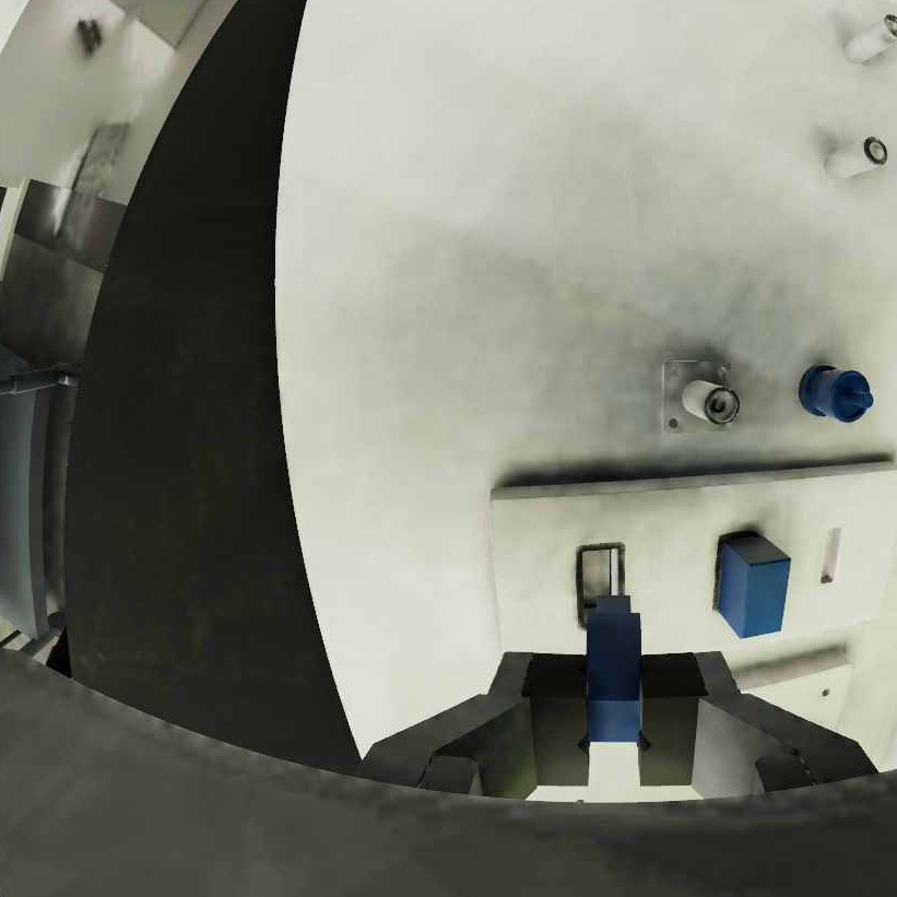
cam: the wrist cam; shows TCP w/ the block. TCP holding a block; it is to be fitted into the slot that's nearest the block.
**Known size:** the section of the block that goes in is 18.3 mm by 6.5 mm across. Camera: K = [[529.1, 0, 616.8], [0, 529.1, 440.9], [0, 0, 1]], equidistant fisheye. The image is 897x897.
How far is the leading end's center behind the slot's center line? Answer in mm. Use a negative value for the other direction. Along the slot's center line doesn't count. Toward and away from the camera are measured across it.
-2

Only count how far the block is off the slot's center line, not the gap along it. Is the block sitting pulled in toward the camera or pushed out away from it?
Pulled in toward the camera, 2 mm.

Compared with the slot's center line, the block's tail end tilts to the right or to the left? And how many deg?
Left, 11 deg

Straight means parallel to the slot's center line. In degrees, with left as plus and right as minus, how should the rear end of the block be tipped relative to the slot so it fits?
-11°

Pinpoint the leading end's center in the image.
(613, 633)

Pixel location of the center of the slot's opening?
(600, 588)

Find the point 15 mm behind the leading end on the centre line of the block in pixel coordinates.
(613, 679)

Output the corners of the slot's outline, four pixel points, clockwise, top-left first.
(581, 551), (618, 548), (618, 622), (583, 626)

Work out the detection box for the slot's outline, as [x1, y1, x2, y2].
[581, 548, 618, 626]

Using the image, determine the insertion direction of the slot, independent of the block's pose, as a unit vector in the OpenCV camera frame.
[-0.21, -0.21, 0.96]

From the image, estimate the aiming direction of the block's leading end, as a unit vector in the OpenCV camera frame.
[-0.01, -0.23, 0.97]

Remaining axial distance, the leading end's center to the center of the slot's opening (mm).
23 mm

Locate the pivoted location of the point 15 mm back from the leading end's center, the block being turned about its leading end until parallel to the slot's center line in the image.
(630, 677)

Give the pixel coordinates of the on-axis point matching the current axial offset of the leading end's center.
(621, 639)

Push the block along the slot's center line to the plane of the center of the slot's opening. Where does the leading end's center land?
(593, 583)
